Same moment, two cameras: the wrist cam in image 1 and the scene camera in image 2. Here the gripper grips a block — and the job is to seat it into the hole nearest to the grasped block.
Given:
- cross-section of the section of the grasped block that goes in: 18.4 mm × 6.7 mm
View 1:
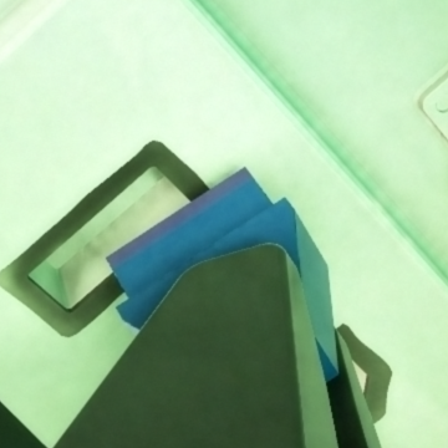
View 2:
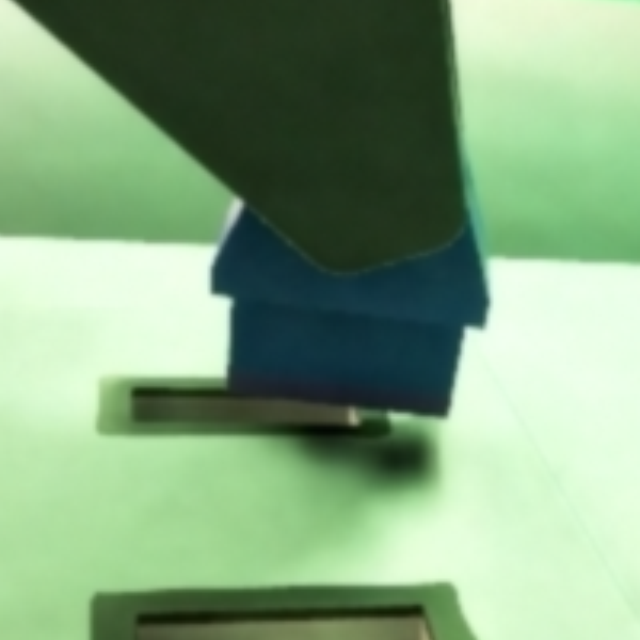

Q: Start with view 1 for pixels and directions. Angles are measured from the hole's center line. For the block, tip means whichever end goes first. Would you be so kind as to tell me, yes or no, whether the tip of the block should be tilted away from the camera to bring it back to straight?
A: Yes
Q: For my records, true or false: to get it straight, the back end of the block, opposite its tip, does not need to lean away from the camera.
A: True
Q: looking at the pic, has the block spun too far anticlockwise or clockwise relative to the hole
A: clockwise
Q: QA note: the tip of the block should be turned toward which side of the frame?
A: Right
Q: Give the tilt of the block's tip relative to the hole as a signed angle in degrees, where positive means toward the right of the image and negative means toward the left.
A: -5°
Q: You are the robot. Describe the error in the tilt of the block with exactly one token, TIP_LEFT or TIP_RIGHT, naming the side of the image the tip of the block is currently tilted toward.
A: TIP_LEFT
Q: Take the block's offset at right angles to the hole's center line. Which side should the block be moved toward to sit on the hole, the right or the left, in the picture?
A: left
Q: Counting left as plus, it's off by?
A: -8.4 mm
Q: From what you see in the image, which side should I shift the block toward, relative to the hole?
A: The left
